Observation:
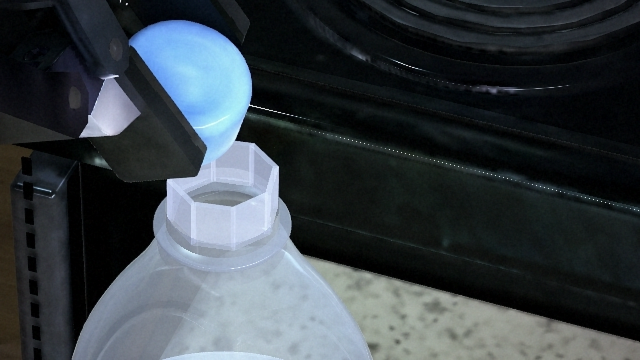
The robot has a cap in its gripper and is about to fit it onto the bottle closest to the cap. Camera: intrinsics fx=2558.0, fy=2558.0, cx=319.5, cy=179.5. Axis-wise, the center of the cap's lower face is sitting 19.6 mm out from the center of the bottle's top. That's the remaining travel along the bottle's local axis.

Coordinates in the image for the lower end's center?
(172, 108)
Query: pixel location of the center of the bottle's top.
(223, 173)
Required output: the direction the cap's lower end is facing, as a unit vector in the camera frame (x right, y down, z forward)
[-0.26, 0.49, 0.83]
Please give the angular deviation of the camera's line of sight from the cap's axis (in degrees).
34
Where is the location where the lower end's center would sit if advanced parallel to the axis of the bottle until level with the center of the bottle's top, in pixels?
(173, 173)
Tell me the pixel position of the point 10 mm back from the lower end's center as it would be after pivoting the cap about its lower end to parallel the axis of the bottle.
(172, 74)
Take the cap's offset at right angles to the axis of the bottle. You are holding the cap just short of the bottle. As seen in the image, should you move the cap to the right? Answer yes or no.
Yes
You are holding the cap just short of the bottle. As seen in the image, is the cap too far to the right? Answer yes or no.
No
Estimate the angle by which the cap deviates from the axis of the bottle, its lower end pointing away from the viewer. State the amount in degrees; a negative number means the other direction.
19
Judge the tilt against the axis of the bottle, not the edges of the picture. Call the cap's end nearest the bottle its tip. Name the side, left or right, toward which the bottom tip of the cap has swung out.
left
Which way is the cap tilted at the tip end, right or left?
Left
